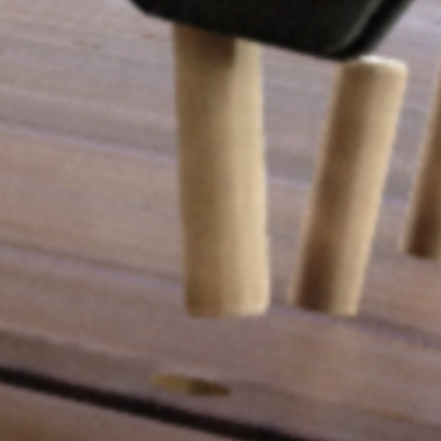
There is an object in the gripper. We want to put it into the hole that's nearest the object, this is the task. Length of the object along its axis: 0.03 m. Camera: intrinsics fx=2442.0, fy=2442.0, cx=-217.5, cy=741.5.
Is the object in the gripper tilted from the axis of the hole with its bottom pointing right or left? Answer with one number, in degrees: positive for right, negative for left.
+14
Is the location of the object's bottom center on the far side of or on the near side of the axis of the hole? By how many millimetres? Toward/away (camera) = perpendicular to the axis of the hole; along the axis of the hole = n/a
4.5 mm to the far side
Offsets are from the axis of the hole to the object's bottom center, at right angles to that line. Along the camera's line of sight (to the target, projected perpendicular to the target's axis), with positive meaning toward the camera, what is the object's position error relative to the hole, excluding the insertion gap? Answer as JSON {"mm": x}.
{"mm": -4.5}
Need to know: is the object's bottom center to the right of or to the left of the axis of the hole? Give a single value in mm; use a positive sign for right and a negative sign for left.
+1.5
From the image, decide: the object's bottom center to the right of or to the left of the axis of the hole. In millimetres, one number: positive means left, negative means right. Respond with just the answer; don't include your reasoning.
-1.5
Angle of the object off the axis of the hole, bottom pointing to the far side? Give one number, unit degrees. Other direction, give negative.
-9
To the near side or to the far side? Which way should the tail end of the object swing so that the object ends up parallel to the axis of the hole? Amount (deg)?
9° to the near side
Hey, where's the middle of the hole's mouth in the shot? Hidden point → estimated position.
(190, 385)
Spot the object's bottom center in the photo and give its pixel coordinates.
(227, 315)
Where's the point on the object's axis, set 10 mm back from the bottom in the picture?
(221, 162)
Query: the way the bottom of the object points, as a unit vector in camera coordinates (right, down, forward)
[0.07, 0.98, 0.18]
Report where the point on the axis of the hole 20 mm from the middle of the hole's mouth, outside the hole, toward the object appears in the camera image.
(251, 74)
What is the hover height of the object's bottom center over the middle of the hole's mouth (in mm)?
4.1
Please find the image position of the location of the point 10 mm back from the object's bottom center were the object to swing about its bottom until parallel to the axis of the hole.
(257, 164)
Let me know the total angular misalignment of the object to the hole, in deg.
16
